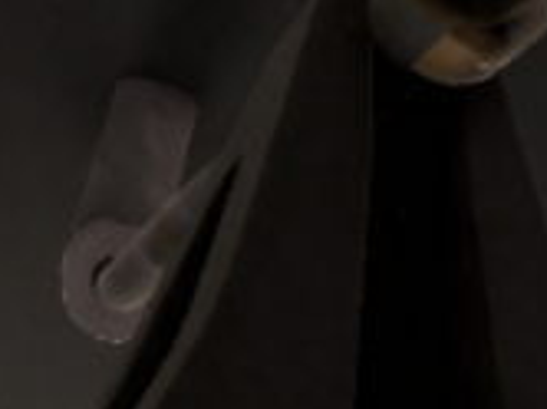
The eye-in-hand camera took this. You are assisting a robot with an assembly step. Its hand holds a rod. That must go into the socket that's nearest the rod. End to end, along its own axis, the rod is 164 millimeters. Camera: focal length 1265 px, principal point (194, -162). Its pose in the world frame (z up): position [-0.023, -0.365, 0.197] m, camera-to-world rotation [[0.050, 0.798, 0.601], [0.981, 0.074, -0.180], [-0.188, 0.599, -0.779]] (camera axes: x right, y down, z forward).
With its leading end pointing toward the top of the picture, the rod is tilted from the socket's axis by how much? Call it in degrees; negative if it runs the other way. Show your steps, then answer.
Leading end at (118, 290)
50 mm back along its center line: (193, 222)
If it were straight, that would be at (137, 322)
The difference has a component of 99.6 px toward the top of the picture
At about 8.77 px/mm, that's 99.6 / 8.77 = 11.4 mm
Its rear end leans asin(11.4 / 50) = 13° that way, so its leading end points toward the bottom of the picture
Answer: -13

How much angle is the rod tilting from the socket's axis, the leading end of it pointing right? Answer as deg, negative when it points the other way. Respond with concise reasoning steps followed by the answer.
Leading end at (118, 290)
50 mm back along its center line: (193, 222)
If it were straight, that would be at (137, 322)
The difference has a component of 56.6 px right
At about 8.28 px/mm, that's 56.6 / 8.28 = 6.8 mm
Its rear end leans asin(6.8 / 50) = 8° that way, so its leading end points left
Answer: -8

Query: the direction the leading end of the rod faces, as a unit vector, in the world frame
[0.87, -0.35, -0.34]

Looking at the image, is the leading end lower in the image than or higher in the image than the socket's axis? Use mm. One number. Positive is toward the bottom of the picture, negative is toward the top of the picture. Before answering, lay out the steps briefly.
Leading end at (118, 290), socket at (118, 282)
Gap along the axis ≈ 10.3 mm
Pushed straight in, it lands at (115, 285)
Its miss has a component of 3.2 px toward the bottom of the picture
Scale that way ≈ 6.45 px/mm
Offset = 3.2 / 6.45 = 0.5 mm
Answer: 0.5

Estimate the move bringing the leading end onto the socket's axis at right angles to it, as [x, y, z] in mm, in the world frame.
[-0.2, 0.4, -0.5]
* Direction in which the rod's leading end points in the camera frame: [-0.23, 0.47, 0.85]
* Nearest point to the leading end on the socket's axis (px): (121, 286)
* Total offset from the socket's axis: 0.7 mm
